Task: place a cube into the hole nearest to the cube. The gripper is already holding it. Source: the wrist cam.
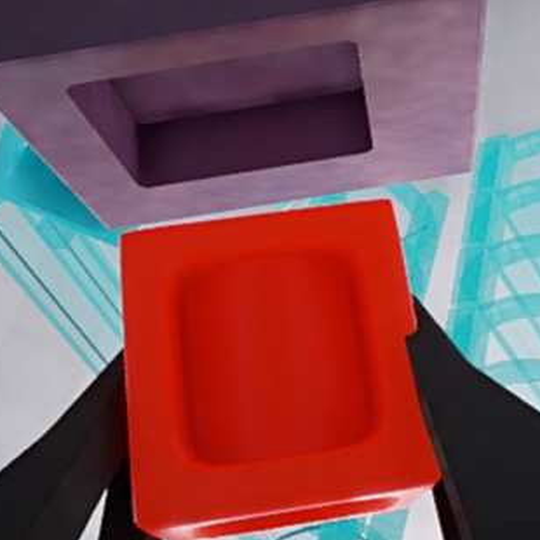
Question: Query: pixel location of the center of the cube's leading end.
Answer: (261, 252)
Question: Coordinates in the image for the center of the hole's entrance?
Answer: (235, 122)
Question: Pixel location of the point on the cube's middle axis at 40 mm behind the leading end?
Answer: (289, 490)
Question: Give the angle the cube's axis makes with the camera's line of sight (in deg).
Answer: 72.3°
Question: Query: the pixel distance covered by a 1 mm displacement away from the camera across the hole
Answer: 2.3
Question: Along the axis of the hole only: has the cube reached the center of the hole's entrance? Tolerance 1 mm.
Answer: No
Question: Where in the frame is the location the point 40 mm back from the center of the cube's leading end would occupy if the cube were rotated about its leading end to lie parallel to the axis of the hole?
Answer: (286, 490)
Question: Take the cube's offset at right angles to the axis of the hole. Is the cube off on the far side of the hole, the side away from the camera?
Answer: Yes
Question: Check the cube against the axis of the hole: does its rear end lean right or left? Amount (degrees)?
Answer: Right, 0.7°
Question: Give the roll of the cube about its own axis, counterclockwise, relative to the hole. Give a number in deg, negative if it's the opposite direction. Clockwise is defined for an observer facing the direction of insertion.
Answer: -7.3
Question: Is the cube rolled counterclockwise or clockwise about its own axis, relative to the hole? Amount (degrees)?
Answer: Clockwise, 7.3°
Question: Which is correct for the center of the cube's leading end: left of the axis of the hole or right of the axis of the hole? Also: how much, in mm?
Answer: Right, 2.2 mm
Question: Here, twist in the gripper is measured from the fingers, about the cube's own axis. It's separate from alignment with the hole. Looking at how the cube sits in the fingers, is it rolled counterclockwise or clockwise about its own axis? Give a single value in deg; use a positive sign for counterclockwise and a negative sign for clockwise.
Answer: -7.3
